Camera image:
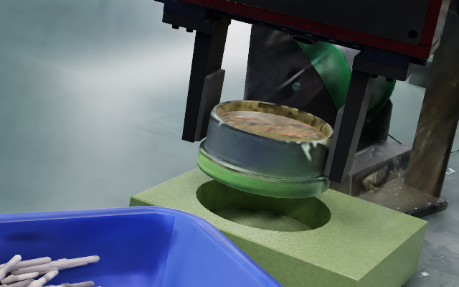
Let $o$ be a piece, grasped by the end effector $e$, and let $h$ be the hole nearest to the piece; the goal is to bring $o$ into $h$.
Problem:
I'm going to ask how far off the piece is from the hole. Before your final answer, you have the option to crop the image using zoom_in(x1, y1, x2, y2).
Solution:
zoom_in(160, 37, 410, 287)
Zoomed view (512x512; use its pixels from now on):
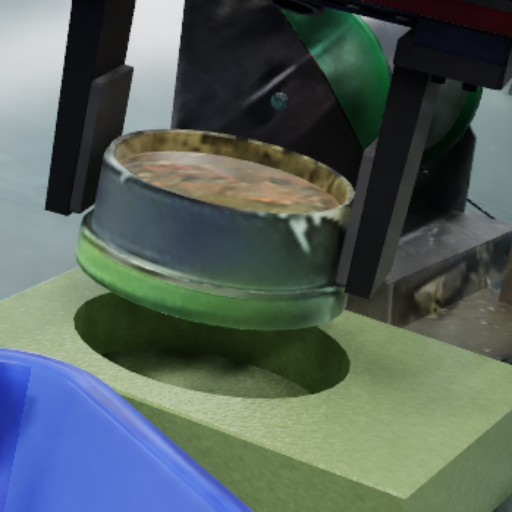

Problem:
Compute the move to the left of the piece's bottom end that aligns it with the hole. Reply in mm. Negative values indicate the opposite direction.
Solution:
-3.4

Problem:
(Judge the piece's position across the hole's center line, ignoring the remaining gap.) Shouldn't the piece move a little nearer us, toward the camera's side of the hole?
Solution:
Yes

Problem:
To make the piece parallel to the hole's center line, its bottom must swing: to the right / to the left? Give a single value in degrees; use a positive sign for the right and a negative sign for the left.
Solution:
0.9

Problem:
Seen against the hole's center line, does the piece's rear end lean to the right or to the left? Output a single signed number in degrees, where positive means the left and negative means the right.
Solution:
-0.9
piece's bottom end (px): (210, 279)
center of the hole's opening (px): (212, 339)
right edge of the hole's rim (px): (350, 365)
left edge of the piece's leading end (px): (75, 252)
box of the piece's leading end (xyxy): [74, 229, 345, 334]
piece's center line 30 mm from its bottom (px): (230, 173)
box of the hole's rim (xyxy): [74, 287, 350, 398]
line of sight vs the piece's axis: 70.6°
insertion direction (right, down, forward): [-0.16, 0.94, 0.31]
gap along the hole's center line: 13.8 mm
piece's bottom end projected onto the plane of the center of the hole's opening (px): (201, 326)
